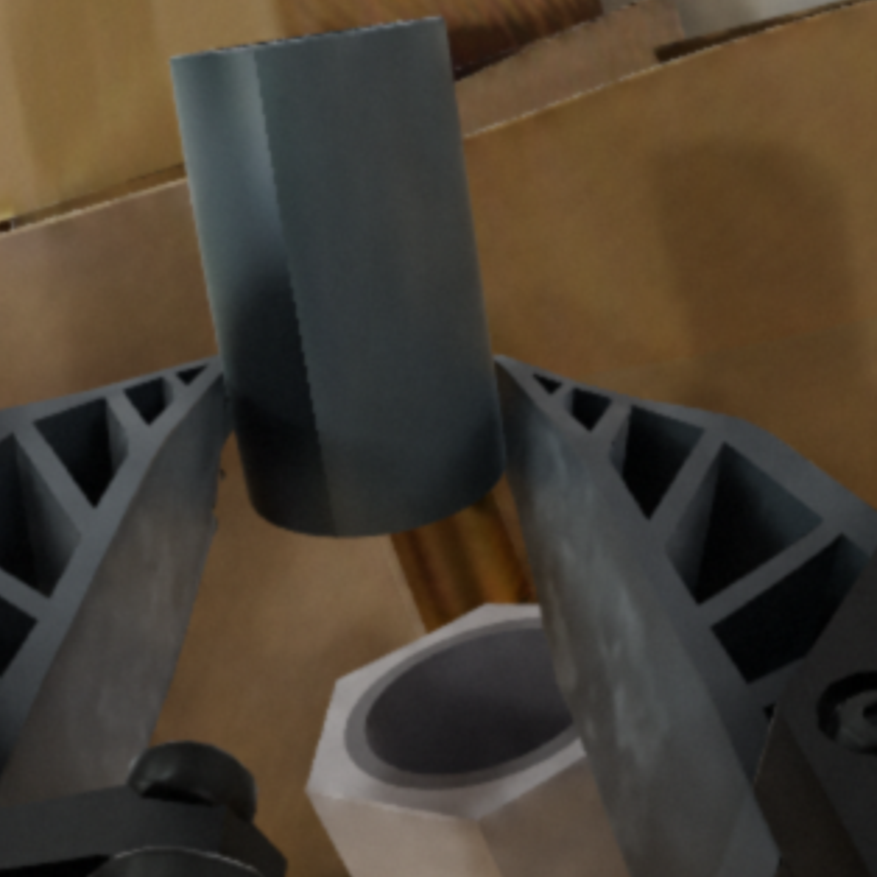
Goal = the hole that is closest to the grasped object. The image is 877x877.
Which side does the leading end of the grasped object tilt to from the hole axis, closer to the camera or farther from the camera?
Farther
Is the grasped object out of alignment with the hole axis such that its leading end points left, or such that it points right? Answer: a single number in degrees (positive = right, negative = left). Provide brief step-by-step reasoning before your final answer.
Leading end at (377, 475)
30 mm back along its center line: (333, 212)
If it were straight, that would be at (283, 221)
The difference has a component of 50.0 px right
At about 9.69 px/mm, that's 50.0 / 9.69 = 5.2 mm
Its top leans asin(5.2 / 30) = 10° that way, so its leading end points left
So: -10
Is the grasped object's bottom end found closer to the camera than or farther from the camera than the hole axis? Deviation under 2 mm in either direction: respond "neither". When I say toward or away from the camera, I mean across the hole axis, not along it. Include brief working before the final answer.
Leading end at (377, 475), hole at (482, 696)
Gap along the axis ≈ 35.0 mm
Pushed straight in, it lands at (474, 718)
Its miss has a component of 17.4 px closer to the camera
Scale that way ≈ 4.37 px/mm
Offset = 17.4 / 4.37 = 4.0 mm
So: Closer
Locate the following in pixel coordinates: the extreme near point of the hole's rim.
(510, 761)
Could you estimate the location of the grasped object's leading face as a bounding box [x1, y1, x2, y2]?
[248, 423, 507, 539]
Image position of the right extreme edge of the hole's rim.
(596, 650)
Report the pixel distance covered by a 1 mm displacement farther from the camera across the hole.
4.3
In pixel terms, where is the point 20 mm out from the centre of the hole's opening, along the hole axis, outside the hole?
(430, 568)
